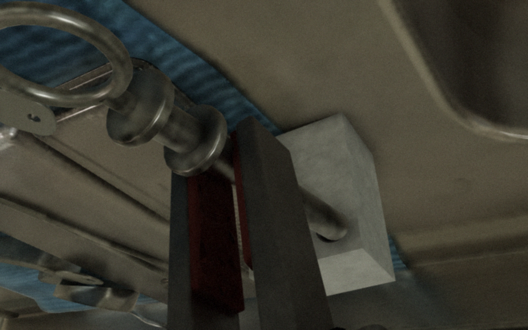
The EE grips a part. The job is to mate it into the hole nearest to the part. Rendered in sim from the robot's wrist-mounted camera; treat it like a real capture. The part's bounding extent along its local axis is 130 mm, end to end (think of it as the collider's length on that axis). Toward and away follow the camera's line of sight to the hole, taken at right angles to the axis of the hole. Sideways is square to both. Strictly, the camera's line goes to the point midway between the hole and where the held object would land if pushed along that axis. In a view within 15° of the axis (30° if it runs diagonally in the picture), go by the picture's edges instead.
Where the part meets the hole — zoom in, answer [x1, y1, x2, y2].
[270, 170, 370, 270]
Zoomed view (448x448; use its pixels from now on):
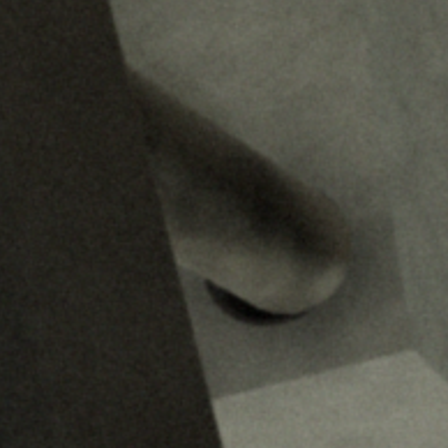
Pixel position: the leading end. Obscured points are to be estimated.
[300, 257]
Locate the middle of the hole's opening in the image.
[275, 253]
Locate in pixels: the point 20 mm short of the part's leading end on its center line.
[172, 181]
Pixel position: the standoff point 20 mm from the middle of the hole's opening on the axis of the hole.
[168, 151]
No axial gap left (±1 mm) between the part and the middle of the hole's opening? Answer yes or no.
No
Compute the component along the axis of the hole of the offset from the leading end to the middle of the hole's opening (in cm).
0.5 cm
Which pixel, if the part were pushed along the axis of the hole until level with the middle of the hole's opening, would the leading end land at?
[325, 280]
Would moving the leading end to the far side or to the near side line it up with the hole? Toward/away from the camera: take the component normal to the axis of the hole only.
Far side
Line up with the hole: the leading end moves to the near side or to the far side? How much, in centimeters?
Far side, 0.5 cm
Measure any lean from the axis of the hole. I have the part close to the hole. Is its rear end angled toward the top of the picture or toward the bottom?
Bottom
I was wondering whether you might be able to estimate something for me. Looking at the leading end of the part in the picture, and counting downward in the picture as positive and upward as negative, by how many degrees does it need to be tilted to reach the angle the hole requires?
+7°
